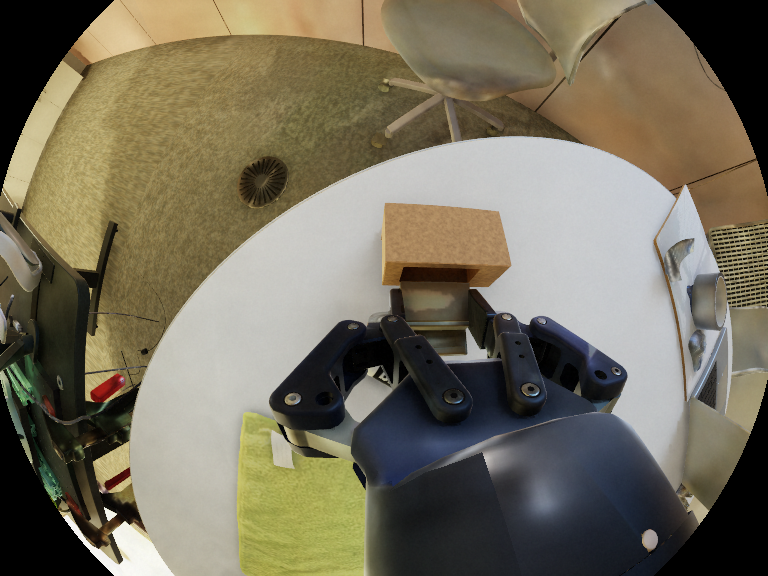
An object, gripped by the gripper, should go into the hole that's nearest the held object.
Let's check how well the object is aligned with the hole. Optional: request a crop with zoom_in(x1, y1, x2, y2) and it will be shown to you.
zoom_in(370, 260, 520, 410)
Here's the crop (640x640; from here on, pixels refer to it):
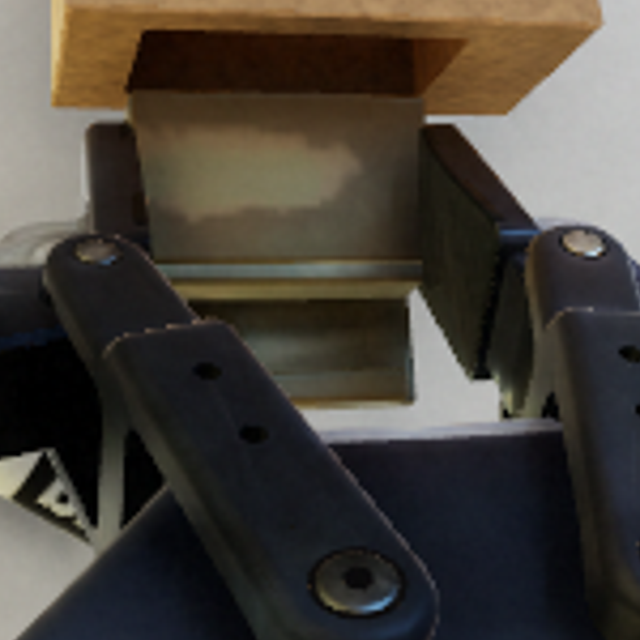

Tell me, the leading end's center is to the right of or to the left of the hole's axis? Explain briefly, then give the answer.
Leading end at [267, 115], hole at [293, 67]
Gap along the axis ≈ 3.5 mm
Pushed straight in, it lands at [266, 93]
Its miss has a component of 29.4 px to the left
Scale that way ≈ 6.86 px/mm
Offset = 29.4 / 6.86 = 4.3 mm
Answer: Left

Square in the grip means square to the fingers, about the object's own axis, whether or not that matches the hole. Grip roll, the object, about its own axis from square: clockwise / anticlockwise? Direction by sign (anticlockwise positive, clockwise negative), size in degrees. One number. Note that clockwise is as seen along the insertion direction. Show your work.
Across its leading end, its midline runs from [123, 113] to [404, 117]
Square in the fingers, that would run from [122, 114] to [405, 116]
So it's rolled about 1° clockwise
Answer: -1

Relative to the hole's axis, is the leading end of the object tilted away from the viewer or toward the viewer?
Away

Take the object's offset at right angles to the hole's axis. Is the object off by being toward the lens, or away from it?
Away from the lens, 9.4 mm.
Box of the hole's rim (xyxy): [123, 28, 471, 99]
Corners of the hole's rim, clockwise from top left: [142, 28], [471, 39], [417, 99], [123, 93]
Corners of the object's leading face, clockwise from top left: [129, 86], [425, 91], [386, 141], [117, 138]
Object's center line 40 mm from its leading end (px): [284, 385]
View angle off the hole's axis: 67 deg
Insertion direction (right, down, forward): [-0.01, -0.93, 0.36]
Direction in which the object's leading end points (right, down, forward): [0.00, -0.92, 0.38]
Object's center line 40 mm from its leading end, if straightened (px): [283, 386]
